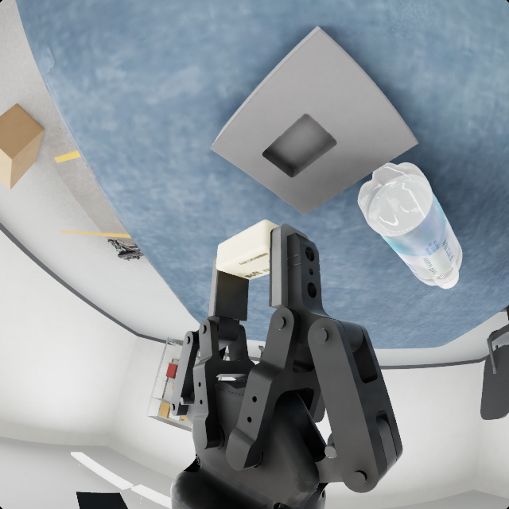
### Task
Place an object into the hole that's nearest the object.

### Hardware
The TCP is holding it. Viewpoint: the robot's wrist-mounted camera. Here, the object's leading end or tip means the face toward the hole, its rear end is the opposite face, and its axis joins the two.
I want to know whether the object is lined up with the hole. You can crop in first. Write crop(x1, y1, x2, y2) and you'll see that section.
crop(170, 50, 400, 280)
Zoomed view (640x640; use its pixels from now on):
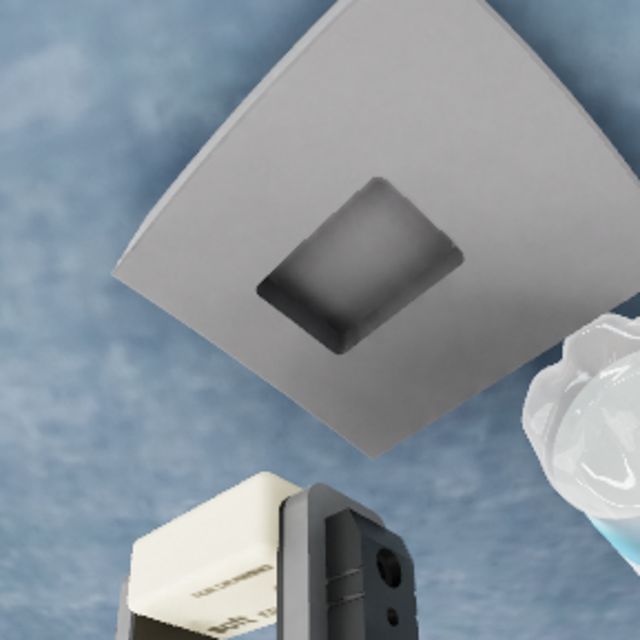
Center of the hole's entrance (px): (357, 272)
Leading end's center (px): (242, 528)
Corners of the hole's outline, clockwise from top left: (251, 290), (378, 172), (469, 258), (339, 357)
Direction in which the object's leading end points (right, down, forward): [0.04, -0.91, 0.40]
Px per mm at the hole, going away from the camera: 3.8
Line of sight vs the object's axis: 63°
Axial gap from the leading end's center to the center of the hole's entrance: 54.6 mm
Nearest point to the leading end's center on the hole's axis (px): (342, 441)
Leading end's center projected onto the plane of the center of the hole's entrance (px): (279, 356)
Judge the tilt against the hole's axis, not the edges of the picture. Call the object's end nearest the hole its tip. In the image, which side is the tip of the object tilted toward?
Left
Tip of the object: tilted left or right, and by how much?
Left by 8°
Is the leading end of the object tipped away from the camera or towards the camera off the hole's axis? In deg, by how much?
Towards, 10°
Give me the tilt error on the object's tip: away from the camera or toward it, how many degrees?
Toward the camera, 10°
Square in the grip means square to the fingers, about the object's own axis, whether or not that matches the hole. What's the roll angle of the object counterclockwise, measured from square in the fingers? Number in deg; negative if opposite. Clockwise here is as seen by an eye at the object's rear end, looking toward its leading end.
0
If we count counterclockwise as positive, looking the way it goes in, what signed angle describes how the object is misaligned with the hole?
-5°
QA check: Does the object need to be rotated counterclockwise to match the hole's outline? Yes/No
Yes
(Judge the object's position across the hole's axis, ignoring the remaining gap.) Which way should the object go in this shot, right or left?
It should go right.
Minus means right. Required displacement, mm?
-14.8 mm
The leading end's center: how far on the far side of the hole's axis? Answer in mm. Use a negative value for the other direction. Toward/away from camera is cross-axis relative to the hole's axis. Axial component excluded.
27.7
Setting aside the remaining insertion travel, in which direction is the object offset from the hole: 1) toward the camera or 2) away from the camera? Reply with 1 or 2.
2
